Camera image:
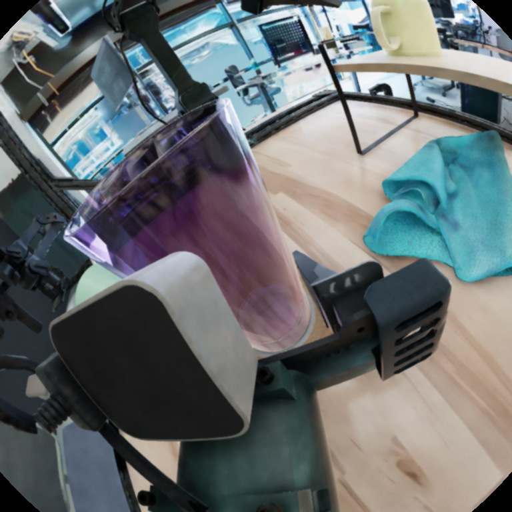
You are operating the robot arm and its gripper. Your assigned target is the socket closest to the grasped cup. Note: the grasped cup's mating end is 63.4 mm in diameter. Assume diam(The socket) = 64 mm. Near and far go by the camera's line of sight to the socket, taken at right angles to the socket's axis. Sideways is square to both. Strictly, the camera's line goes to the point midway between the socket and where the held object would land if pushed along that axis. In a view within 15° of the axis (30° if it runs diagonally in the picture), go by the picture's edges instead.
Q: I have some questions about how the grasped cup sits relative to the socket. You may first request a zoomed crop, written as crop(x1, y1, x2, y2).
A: crop(140, 150, 420, 430)
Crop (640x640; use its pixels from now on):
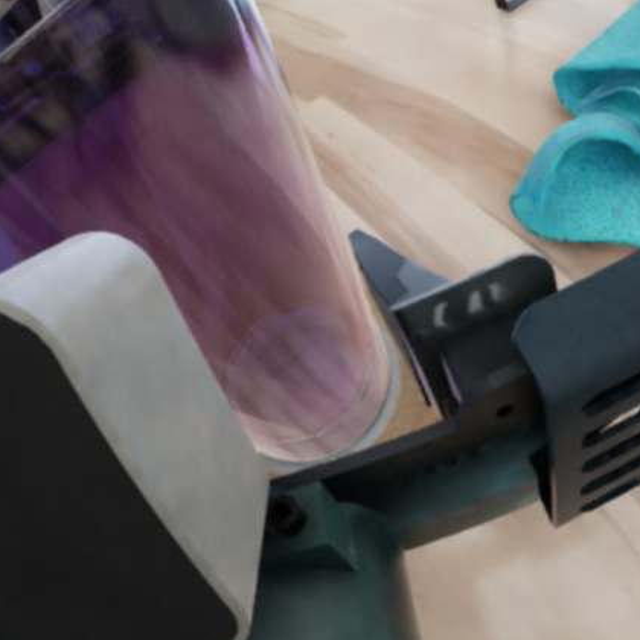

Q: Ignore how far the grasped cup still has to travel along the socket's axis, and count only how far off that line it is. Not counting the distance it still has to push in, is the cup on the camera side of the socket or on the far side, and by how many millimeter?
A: On the camera side, 3 mm.

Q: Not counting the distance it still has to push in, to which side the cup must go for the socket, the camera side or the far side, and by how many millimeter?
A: To the far side, 3 mm.

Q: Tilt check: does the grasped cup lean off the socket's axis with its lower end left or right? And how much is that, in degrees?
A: 0 deg

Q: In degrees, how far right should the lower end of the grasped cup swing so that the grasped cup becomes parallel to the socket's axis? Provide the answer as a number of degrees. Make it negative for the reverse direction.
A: 0

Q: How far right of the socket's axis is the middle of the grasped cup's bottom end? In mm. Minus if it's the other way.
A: +1

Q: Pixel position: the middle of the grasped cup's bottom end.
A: [308, 382]

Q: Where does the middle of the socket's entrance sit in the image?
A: [308, 385]

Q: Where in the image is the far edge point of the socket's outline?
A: [264, 337]

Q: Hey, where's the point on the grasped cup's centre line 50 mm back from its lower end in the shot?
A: [247, 316]

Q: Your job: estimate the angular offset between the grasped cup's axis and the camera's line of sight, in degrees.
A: 32 deg

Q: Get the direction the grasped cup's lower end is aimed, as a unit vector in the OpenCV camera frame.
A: [0.42, 0.59, 0.68]

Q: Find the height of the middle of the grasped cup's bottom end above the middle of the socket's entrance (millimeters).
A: 7 mm

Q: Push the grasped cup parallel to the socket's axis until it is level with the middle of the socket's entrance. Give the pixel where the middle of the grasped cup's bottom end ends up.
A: [314, 389]
